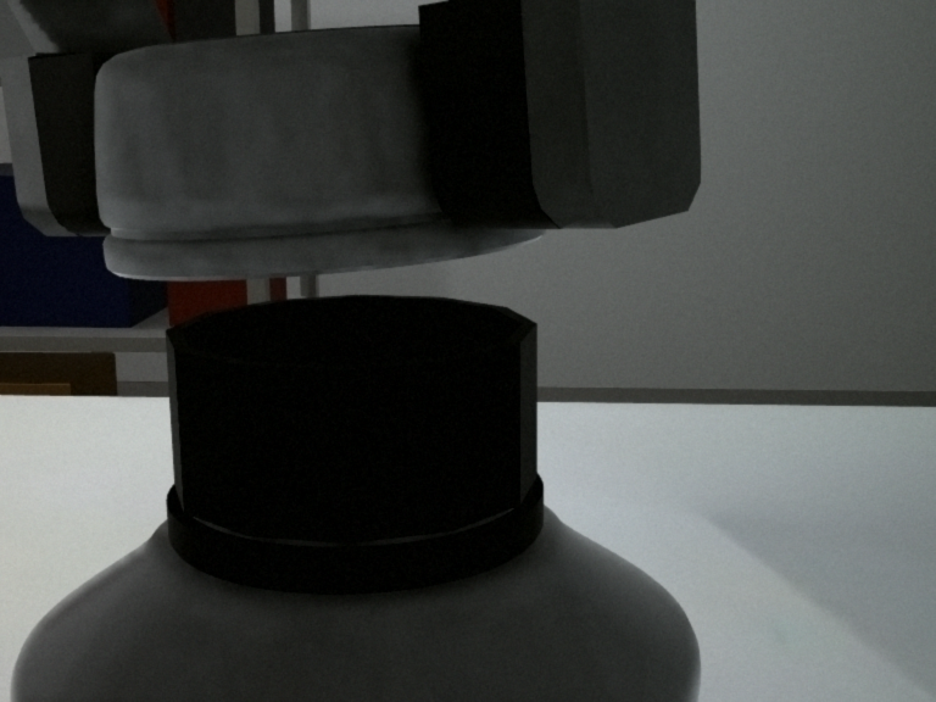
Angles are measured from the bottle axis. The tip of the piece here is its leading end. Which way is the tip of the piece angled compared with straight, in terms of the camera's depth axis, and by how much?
Toward the camera, 3°

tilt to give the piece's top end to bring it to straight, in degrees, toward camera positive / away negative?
+3°

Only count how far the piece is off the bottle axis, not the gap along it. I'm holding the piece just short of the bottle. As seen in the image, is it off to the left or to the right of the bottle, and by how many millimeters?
To the left, 1.8 mm

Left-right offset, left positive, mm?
1.8 mm

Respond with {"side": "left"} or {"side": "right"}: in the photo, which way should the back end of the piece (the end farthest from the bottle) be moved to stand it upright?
{"side": "right"}
